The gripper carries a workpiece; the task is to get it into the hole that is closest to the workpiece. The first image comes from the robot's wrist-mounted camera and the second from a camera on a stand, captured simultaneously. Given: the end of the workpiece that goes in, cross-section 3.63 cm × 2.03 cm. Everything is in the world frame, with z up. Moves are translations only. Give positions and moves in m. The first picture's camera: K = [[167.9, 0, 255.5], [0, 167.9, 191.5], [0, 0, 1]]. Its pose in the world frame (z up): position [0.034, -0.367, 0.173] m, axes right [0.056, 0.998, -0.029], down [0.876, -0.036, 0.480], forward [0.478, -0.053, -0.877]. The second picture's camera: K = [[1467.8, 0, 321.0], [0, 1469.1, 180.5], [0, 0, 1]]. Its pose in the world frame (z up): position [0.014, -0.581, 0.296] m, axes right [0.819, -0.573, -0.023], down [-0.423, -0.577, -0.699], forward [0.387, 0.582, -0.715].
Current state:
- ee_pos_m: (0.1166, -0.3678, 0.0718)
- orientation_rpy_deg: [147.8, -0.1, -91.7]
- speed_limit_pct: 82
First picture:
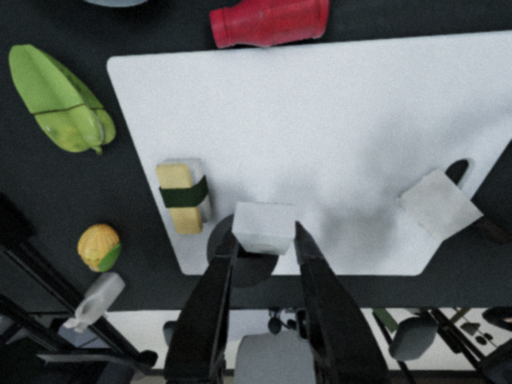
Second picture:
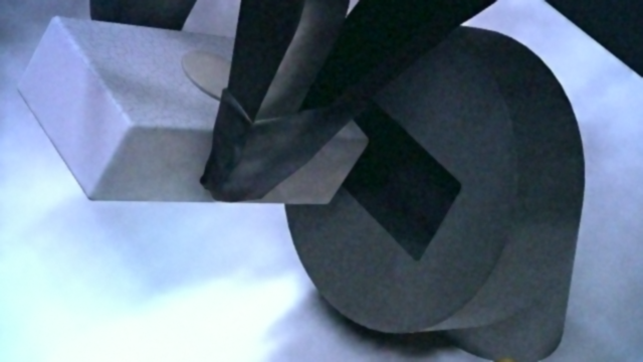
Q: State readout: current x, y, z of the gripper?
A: (0.1166, -0.3678, 0.0718)
